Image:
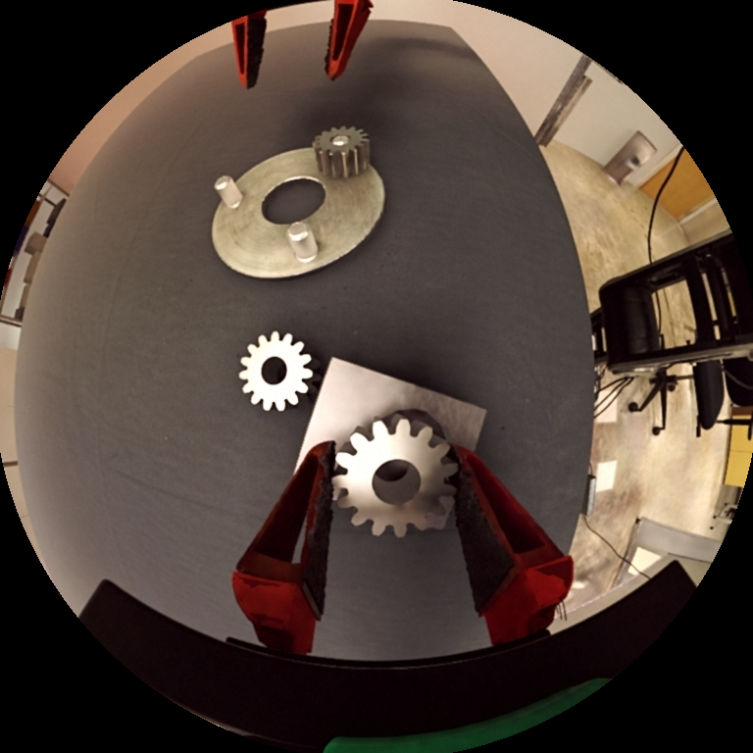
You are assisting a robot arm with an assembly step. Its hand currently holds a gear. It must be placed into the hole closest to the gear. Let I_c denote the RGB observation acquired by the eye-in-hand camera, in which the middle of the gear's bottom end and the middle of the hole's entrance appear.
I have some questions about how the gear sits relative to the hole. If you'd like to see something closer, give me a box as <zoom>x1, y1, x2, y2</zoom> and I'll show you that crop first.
<zoom>300, 330, 520, 550</zoom>
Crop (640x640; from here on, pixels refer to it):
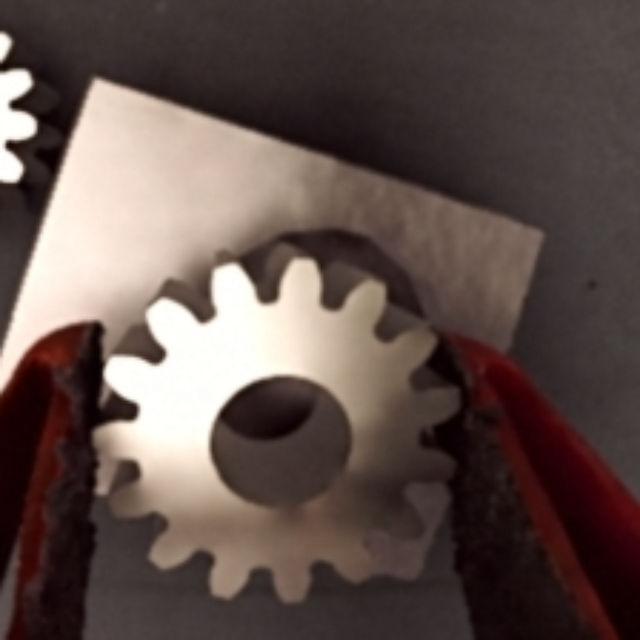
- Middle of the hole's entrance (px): [321, 362]
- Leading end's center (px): [265, 390]
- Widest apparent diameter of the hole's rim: 269 px
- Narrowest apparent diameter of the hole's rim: 254 px
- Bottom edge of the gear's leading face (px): [263, 525]
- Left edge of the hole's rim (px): [184, 364]
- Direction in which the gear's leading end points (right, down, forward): [-0.01, 0.09, 1.00]
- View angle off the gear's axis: 14°
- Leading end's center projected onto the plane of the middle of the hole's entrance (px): [259, 370]
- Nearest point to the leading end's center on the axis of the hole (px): [333, 380]
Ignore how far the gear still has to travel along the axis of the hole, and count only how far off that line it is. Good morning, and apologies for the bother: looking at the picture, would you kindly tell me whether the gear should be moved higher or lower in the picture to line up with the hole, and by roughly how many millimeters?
Higher, by 1.1 mm
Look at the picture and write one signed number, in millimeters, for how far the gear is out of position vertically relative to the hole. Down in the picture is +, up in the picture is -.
+1.1 mm
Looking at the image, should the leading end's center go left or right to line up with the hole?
Right
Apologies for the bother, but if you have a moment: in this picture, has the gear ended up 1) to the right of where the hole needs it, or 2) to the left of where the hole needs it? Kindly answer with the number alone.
2
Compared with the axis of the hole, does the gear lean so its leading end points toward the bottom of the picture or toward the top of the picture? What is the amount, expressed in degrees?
Down, 1°
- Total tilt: 1°
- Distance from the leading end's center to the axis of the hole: 9.9 mm
